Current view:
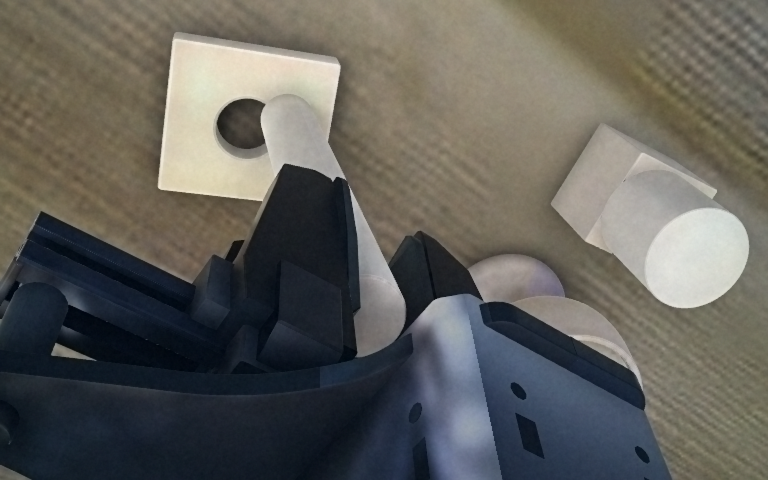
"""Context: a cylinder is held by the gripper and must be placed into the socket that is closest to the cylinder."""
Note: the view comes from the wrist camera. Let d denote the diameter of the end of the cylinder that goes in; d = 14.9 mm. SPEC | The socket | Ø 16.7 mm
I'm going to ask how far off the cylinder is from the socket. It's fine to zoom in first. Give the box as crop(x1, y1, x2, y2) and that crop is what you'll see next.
crop(140, 40, 400, 300)
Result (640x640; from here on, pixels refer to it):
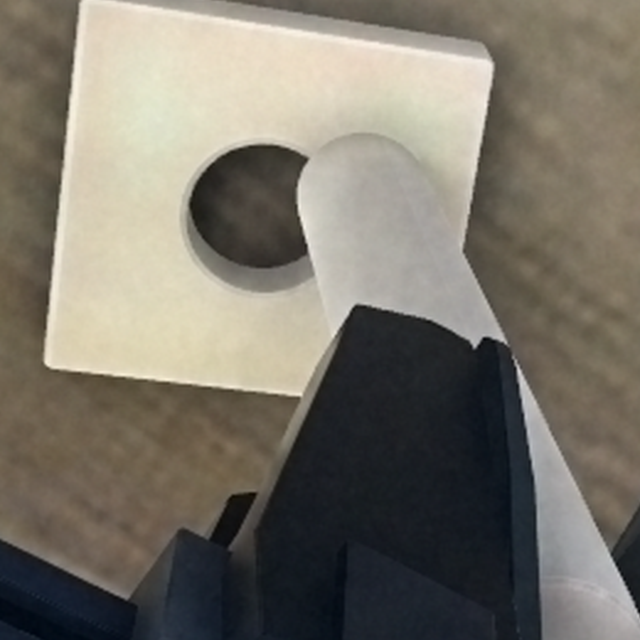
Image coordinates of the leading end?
(363, 196)
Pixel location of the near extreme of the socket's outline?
(251, 145)
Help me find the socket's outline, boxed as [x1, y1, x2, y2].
[187, 145, 340, 292]
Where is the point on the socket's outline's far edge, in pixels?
(277, 292)
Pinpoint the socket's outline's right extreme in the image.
(341, 208)
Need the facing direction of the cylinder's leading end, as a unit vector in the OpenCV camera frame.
[-0.18, -0.39, 0.90]
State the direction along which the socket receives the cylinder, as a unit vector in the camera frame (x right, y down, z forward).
[-0.17, -0.40, 0.90]
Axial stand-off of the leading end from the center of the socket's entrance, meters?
0.001 m
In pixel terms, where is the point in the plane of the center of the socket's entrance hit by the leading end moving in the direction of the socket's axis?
(362, 194)
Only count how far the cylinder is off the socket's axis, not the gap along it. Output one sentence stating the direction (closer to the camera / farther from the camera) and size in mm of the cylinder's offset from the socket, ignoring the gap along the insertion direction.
The cylinder is 1 mm closer to the camera.
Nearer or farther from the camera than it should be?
nearer
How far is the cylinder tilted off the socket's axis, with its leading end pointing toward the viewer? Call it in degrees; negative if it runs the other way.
-1
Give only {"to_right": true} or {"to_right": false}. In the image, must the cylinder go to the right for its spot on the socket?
{"to_right": false}
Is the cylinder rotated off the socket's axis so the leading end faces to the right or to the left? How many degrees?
1° left
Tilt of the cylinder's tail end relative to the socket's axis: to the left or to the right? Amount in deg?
1° right
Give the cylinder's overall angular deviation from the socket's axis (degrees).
1
